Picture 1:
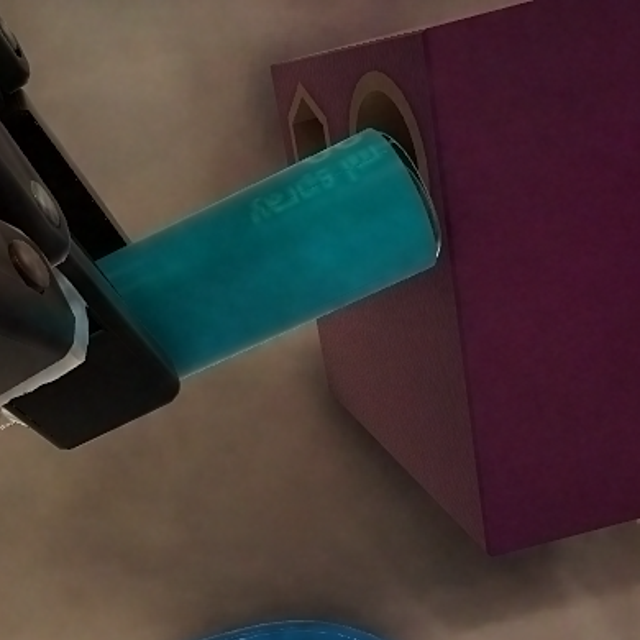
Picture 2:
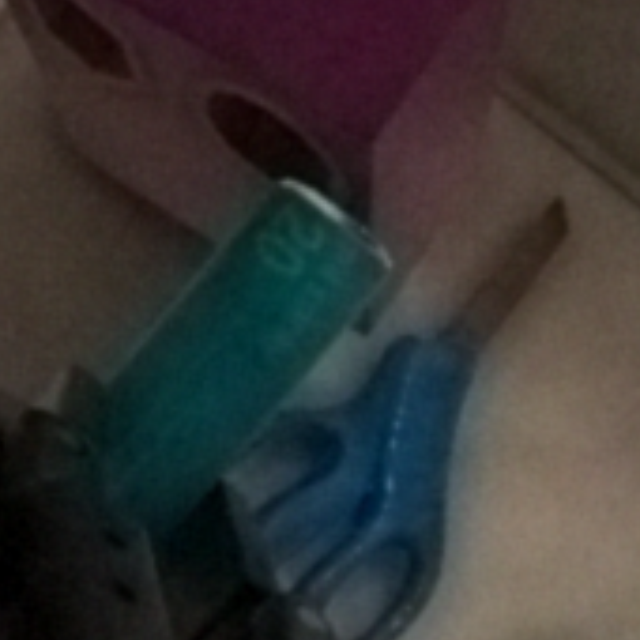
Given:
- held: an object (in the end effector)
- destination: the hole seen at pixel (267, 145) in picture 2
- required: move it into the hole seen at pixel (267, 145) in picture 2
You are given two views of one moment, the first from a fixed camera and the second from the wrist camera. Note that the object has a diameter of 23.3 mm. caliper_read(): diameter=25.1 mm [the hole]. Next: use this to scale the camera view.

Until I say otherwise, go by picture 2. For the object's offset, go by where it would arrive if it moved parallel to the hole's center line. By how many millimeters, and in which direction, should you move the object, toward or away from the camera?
2 mm away from the camera

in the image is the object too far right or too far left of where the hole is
too far right

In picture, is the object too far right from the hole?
Yes

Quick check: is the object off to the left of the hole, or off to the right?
It's off to the right.

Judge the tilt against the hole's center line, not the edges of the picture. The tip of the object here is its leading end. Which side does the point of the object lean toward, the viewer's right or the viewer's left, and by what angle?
The viewer's right, 2°

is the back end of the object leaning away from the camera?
yes

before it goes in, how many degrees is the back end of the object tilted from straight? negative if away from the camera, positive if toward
-14°
